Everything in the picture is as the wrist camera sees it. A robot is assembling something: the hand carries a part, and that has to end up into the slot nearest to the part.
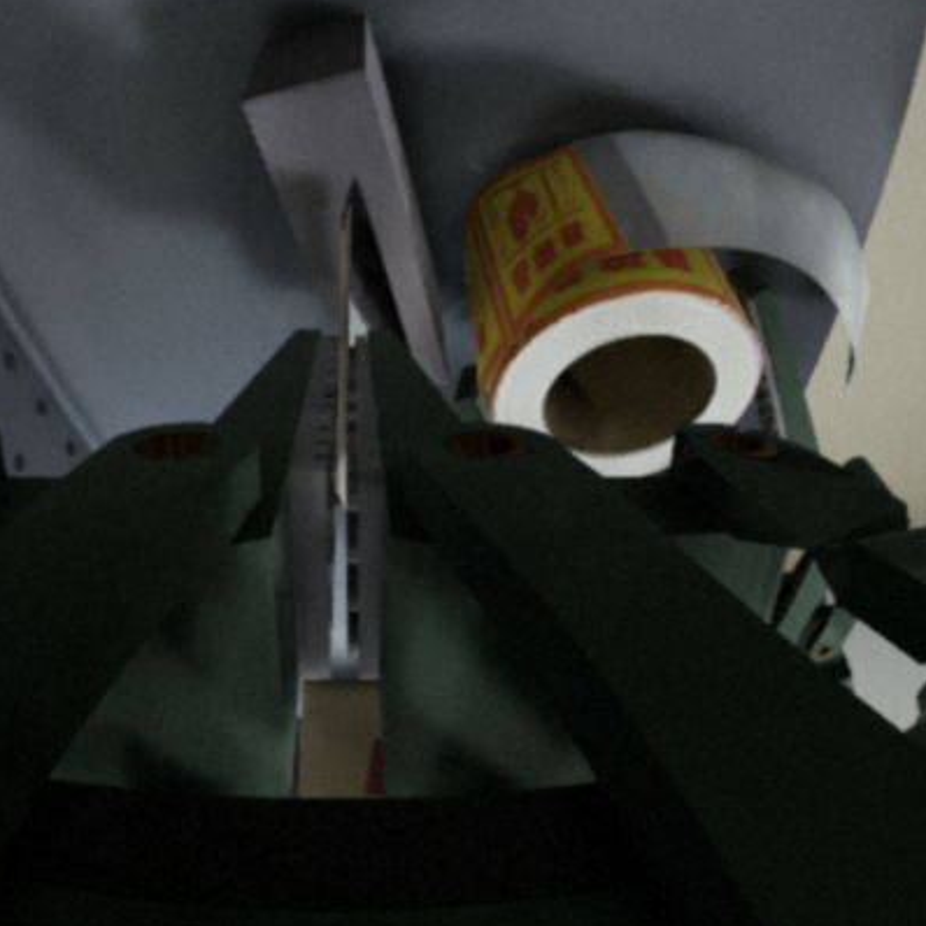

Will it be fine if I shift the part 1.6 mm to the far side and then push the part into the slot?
Not yet. That move goes the wrong way. Swing the part's back end 6° to the near side, pivoting on its leading end. Move the part 1.6 mm to the near side. Then guide it straight in.
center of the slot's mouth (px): (367, 281)
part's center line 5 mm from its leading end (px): (366, 312)
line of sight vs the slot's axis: 39°
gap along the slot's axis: 2.9 mm
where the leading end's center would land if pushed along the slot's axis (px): (366, 287)
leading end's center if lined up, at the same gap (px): (367, 289)
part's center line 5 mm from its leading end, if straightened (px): (366, 310)
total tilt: 6°
